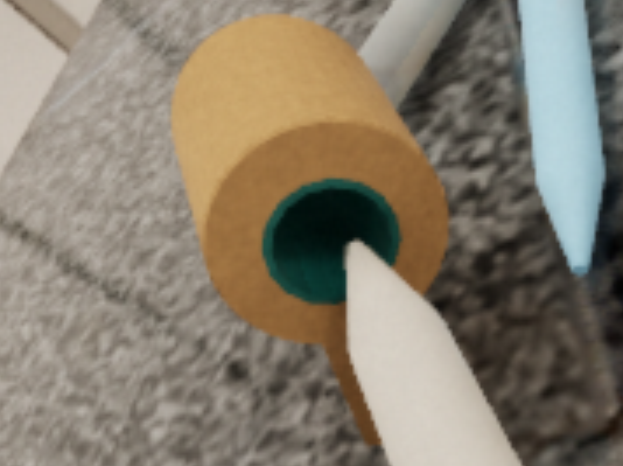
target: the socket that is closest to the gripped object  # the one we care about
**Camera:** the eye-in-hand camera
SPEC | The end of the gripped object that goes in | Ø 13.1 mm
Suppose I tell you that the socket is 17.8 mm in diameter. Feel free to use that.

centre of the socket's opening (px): (333, 245)
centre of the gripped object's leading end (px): (355, 249)
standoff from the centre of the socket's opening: 2.9 mm
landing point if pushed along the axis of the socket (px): (350, 238)
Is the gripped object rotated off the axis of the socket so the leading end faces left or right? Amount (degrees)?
0 deg
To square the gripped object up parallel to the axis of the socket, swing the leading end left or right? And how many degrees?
0 deg
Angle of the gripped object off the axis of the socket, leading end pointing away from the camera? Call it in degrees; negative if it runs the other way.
-1
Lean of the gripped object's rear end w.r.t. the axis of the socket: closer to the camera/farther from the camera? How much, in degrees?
farther, 1 deg
